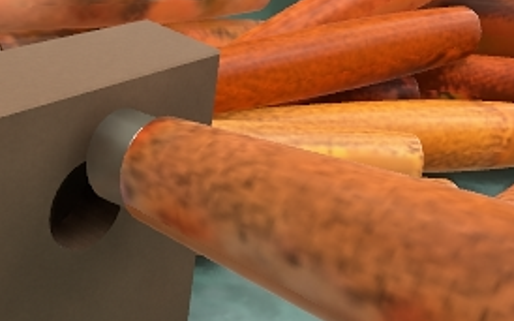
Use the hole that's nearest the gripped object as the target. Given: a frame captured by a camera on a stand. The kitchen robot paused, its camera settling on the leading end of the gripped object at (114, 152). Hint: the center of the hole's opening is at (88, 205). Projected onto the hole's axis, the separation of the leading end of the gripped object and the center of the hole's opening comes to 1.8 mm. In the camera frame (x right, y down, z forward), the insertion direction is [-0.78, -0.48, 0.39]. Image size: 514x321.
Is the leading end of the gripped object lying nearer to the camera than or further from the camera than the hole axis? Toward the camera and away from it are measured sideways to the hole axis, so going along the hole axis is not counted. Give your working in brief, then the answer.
Leading end at (114, 152), hole at (88, 205)
Gap along the axis ≈ 1.8 mm
Pushed straight in, it lands at (108, 149)
Its miss has a component of 8.5 px nearer to the camera
Scale that way ≈ 3.39 px/mm
Offset = 8.5 / 3.39 = 2.5 mm
So: nearer
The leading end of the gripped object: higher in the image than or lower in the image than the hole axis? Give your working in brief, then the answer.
Leading end at (114, 152), hole at (88, 205)
Gap along the axis ≈ 1.8 mm
Pushed straight in, it lands at (108, 149)
Its miss has a component of 58.7 px toward the top of the picture
Scale that way ≈ 5.2 px/mm
Offset = 58.7 / 5.2 = 11.3 mm
So: higher
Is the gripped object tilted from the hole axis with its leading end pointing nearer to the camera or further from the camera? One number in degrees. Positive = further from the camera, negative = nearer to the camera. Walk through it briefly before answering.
If it were straight, the gripped object would be seen about 51° from end-on
It's seen about 48° from end-on
Its rear end leans 51 - 48 = 3° nearer to the camera, so its leading end points further from the camera
So: 3
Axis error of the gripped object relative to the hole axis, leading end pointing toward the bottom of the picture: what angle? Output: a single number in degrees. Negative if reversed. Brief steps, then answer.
Leading end at (114, 152)
50 mm back along its center line: (339, 241)
If it were straight, that would be at (334, 269)
The difference has a component of 25.4 px toward the top of the picture
At about 6.31 px/mm, that's 25.4 / 6.31 = 4.0 mm
Its rear end leans asin(4.0 / 50) = 5° that way, so its leading end points toward the bottom of the picture
So: 5
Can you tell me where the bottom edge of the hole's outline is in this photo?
(65, 249)
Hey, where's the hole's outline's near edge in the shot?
(57, 190)
